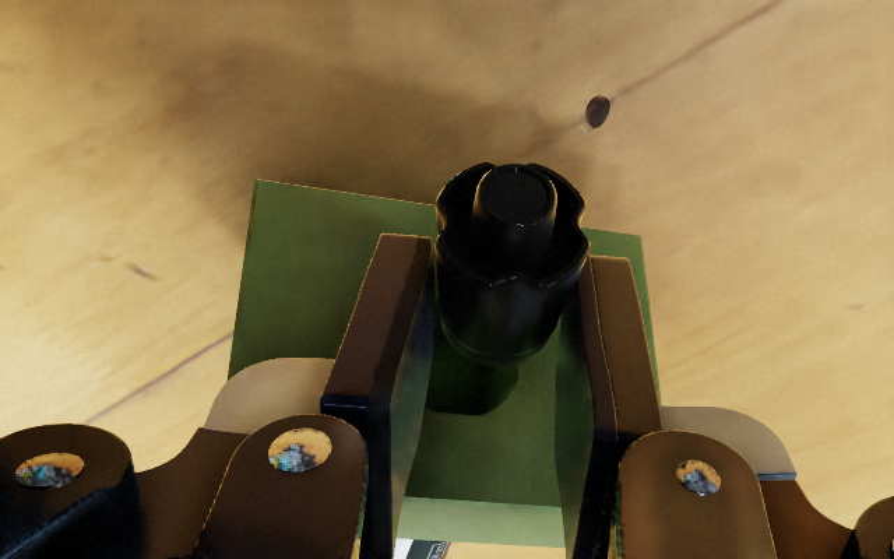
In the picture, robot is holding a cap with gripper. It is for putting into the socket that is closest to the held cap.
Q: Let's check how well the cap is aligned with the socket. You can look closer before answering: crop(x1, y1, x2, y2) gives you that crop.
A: crop(300, 100, 640, 440)
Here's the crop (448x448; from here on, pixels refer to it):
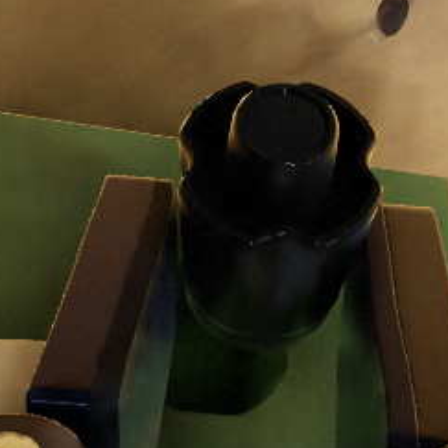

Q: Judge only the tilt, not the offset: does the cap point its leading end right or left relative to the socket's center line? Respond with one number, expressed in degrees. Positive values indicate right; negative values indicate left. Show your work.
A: Leading end at x=258, y=286
20 mm back along its center line: x=276, y=179
If it were straight, that would be at x=325, y=194
The difference has a component of 46.8 px left
At about 10.57 px/mm, that's 46.8 / 10.57 = 4.4 mm
Its rear end leans asin(4.4 / 20) = 13° that way, so its leading end points right
=> +13

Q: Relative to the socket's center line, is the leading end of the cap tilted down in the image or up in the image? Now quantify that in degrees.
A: down, 3 degrees

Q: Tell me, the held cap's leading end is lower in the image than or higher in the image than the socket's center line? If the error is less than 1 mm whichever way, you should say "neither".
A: neither
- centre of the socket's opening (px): x=205, y=331
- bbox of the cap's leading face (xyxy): [185, 223, 332, 353]
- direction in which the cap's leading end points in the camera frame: [-0.03, 0.52, 0.85]
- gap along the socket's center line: 13.6 mm
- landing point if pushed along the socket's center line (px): x=223, y=335
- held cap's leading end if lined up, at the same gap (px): x=239, y=282
